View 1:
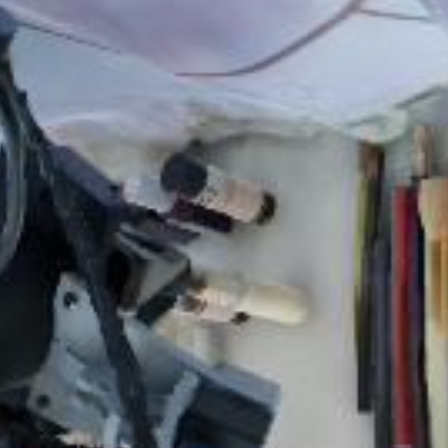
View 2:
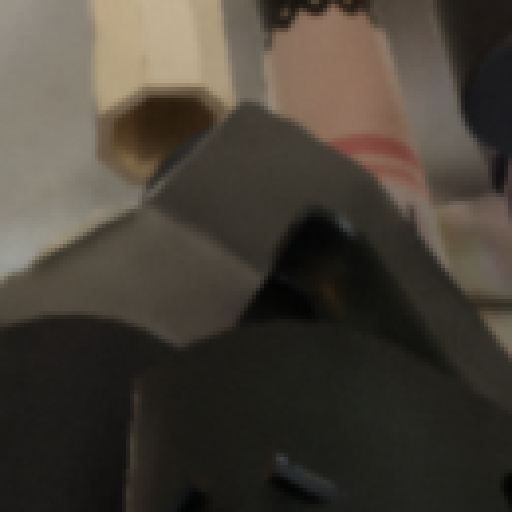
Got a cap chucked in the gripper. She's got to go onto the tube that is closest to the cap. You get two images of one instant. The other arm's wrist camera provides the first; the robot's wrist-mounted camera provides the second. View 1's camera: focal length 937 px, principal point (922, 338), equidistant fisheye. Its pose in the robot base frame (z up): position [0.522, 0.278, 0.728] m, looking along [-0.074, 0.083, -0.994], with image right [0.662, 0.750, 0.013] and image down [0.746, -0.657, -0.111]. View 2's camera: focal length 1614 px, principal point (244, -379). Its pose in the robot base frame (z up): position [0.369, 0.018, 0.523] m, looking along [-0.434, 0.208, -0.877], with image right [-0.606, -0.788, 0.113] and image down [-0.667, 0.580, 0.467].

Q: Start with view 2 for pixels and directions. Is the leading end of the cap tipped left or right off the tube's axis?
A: Left
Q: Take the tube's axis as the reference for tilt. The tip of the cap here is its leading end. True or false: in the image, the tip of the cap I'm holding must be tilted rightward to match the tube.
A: True
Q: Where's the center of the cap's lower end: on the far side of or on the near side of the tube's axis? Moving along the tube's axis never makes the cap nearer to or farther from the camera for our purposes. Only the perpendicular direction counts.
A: Far side
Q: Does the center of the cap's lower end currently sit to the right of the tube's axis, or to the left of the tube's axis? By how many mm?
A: 5.6 mm right
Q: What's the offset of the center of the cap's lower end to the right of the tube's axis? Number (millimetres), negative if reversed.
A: 5.6
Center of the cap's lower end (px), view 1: (182, 275)
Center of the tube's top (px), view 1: (197, 281)
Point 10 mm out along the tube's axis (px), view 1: (183, 278)
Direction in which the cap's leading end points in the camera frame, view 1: [0.19, 0.07, 0.98]
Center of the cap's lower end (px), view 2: (231, 187)
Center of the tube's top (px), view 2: (167, 136)
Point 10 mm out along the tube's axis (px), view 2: (174, 218)
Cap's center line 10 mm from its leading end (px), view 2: (265, 266)
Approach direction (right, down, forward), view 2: [-0.11, -0.47, 0.88]
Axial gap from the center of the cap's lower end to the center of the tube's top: 4.6 mm
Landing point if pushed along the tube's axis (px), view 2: (226, 150)
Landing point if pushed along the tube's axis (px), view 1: (189, 277)
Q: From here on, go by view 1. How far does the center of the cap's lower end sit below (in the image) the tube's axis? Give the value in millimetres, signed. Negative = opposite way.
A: -0.9
